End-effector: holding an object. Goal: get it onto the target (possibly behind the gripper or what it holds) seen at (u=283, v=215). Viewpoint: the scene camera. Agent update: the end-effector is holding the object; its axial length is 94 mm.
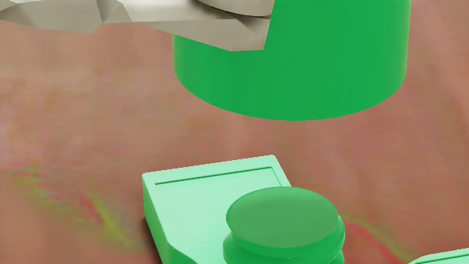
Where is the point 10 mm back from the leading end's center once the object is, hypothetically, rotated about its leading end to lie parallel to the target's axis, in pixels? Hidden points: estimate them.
(290, 11)

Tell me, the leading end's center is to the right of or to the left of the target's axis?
right

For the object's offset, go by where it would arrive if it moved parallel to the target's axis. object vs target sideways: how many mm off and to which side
1.4 mm, right

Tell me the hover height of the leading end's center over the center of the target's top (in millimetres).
32.2

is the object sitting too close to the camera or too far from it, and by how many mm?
too far from the camera, 1.3 mm

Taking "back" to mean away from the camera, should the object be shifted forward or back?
forward

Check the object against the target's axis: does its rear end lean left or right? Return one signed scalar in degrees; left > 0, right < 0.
-1

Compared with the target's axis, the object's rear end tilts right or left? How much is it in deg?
1° right

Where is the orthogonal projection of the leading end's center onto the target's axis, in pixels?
(282, 65)

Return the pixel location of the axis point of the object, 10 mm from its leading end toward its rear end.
(291, 12)

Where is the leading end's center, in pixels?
(290, 62)

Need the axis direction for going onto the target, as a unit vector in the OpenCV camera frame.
[-0.03, 0.83, 0.55]
